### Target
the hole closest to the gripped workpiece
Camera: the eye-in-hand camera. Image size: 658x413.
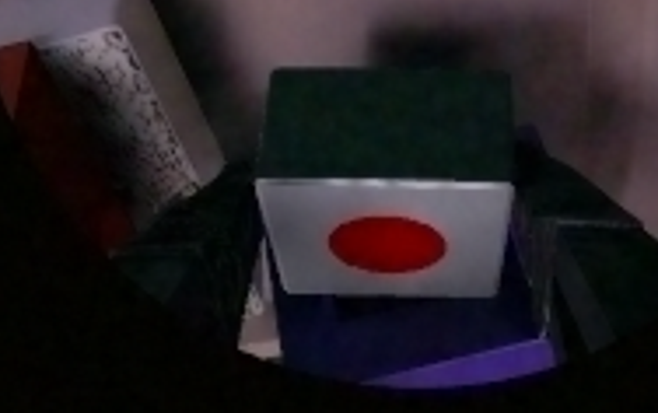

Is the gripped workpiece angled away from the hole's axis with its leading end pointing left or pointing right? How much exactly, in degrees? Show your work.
Leading end at [393, 246]
30 mm back along its center line: [384, 148]
If it were straight, that would be at [371, 150]
The difference has a component of 13.6 px right
At about 6.59 px/mm, that's 13.6 / 6.59 = 2.1 mm
Its back end leans asin(2.1 / 30) = 4° that way, so its leading end points left
Answer: Left, 4°

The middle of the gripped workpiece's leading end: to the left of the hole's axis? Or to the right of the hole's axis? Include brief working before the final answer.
Leading end at [393, 246], hole at [422, 245]
Gap along the axis ≈ 1.3 mm
Pushed straight in, it lands at [394, 249]
Its miss has a component of 28.1 px left
Scale that way ≈ 5.57 px/mm
Offset = 28.1 / 5.57 = 5.0 mm
Answer: Left

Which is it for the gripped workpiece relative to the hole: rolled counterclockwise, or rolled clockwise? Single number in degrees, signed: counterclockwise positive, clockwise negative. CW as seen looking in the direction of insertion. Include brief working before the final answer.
Across its leading end, its midline runs from [290, 245] to [497, 247]
Matched to the hole, that would run from [290, 267] to [493, 226]
So it's rolled about 14° clockwise
Answer: -14

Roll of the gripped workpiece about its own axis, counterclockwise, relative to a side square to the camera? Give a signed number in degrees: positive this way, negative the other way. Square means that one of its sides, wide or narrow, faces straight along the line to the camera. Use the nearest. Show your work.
Across its leading end, its midline runs from [290, 245] to [497, 247]
Square to the camera, that would run from [289, 256] to [496, 236]
So it's rolled about 7° clockwise
Answer: -7

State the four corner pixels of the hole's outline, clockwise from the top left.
[308, 220], [509, 172], [542, 273], [327, 324]

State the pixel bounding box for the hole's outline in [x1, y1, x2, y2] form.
[308, 172, 542, 324]
